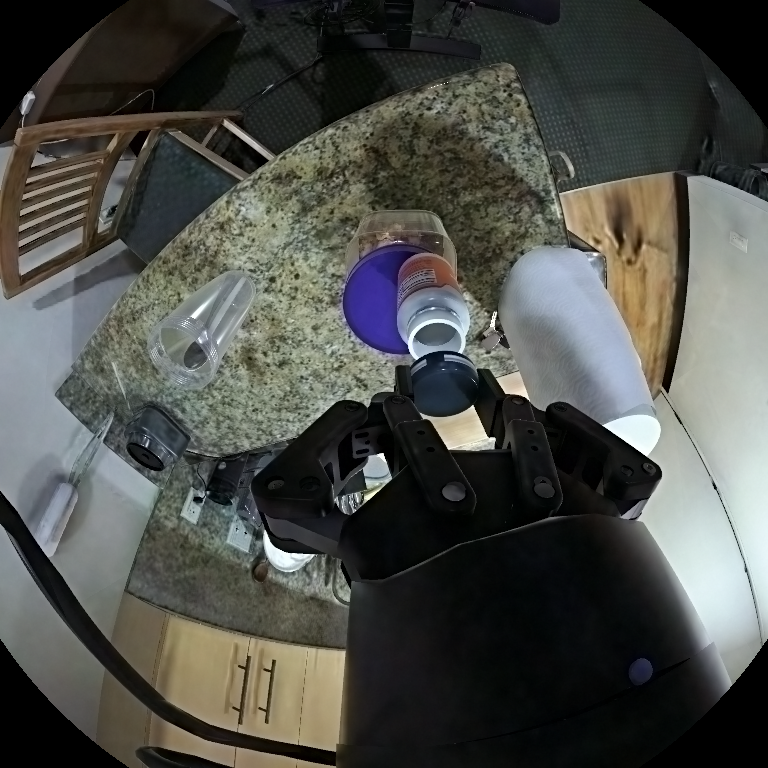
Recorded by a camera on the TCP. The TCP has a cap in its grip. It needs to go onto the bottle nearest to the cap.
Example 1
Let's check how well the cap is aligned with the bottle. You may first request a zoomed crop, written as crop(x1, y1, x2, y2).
crop(370, 290, 500, 420)
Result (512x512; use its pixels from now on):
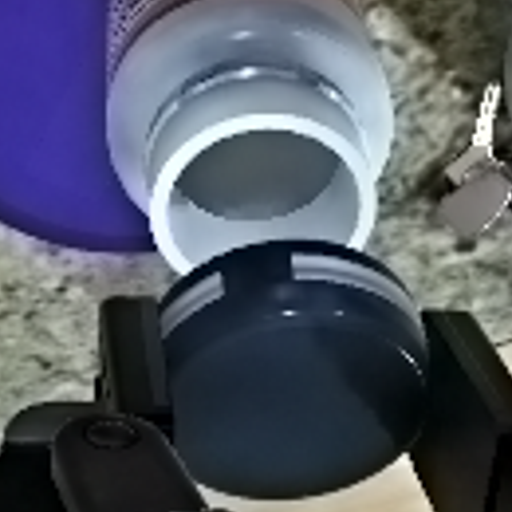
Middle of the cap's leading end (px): (282, 342)
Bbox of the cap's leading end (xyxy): [143, 236, 418, 432]
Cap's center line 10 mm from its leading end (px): (290, 395)
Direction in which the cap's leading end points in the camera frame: [0.02, -0.73, 0.68]
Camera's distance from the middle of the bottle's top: 19.9 cm
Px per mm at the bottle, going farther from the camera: 5.1
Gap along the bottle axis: 31.3 mm
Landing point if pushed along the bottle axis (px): (263, 211)
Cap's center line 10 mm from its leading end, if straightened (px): (289, 391)
